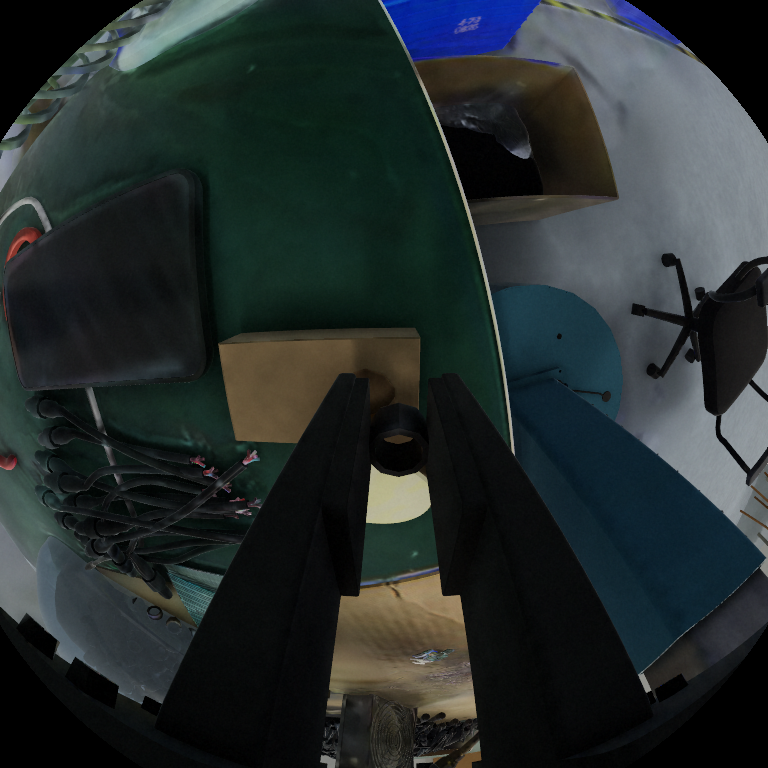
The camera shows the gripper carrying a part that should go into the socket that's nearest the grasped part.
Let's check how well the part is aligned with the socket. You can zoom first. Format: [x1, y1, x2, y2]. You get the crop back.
[340, 310, 520, 490]
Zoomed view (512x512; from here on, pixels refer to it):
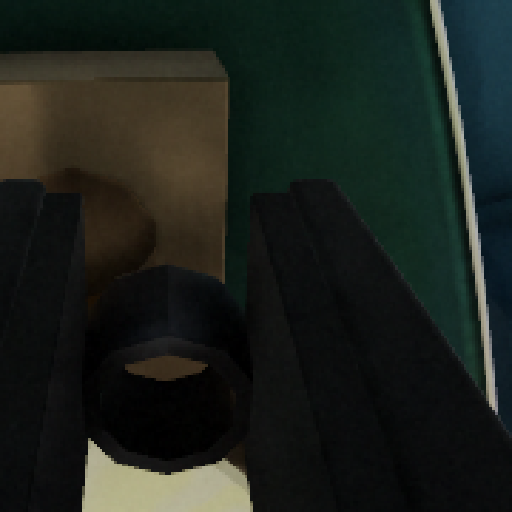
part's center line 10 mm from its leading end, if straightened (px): (169, 389)
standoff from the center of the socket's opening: 12.0 mm
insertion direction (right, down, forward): [0.01, -0.33, 0.94]
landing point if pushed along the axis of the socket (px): (162, 279)
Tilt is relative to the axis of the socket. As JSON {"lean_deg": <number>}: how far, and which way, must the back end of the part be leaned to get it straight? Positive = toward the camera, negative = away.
{"lean_deg": 8}
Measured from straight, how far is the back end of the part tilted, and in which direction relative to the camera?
8°, away from the camera
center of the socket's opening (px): (75, 248)
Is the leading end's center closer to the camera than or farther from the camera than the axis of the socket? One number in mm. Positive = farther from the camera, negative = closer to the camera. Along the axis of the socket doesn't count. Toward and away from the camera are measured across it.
2.9
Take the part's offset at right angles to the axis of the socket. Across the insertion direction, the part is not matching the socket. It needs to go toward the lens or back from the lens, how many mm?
Toward the lens, 2.9 mm.
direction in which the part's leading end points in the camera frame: [0.02, -0.46, 0.89]
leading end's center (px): (165, 332)
